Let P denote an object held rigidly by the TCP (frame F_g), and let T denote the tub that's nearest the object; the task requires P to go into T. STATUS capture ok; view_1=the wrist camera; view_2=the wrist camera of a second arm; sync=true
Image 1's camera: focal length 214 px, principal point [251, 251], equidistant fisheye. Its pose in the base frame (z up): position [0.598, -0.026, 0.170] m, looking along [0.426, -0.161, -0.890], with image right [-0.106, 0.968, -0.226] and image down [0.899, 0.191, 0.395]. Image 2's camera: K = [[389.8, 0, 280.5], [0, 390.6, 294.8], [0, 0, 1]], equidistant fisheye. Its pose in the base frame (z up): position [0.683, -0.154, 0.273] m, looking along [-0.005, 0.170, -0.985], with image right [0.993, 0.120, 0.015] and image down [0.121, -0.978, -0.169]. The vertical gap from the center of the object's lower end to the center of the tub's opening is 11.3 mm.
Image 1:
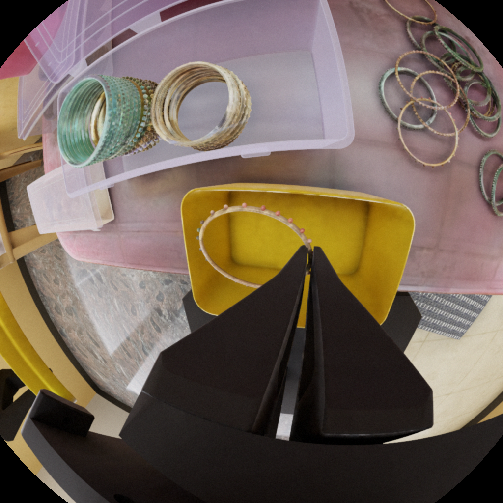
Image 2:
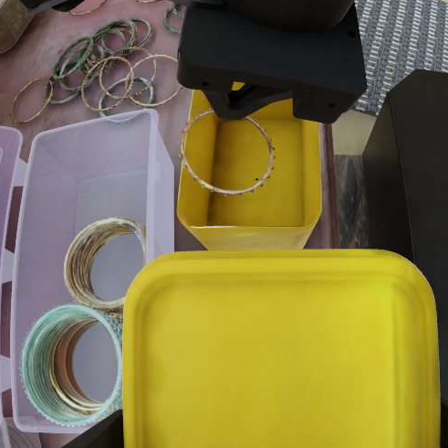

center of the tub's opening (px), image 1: [293, 269]
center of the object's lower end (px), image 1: [254, 252]
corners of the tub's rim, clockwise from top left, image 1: [181, 190], [416, 208], [378, 330], [196, 309]
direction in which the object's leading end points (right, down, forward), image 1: [0.25, -0.72, 0.64]
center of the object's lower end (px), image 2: [227, 150]
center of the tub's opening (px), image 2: [252, 133]
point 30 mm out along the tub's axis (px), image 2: [249, 104]
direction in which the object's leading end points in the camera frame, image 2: [-0.41, 0.11, 0.90]
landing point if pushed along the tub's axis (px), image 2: [229, 159]
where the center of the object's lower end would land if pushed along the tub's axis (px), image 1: [258, 244]
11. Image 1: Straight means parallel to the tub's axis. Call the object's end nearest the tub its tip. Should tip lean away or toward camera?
away
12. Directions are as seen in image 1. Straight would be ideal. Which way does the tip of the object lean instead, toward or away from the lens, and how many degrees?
Toward the lens, 24°
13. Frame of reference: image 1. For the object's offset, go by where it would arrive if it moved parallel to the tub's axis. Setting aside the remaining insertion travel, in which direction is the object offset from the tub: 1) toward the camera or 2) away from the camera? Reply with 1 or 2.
1
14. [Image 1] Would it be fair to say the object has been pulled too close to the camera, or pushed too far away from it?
pulled
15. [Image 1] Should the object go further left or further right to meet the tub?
right
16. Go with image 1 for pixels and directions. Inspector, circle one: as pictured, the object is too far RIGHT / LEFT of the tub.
Left
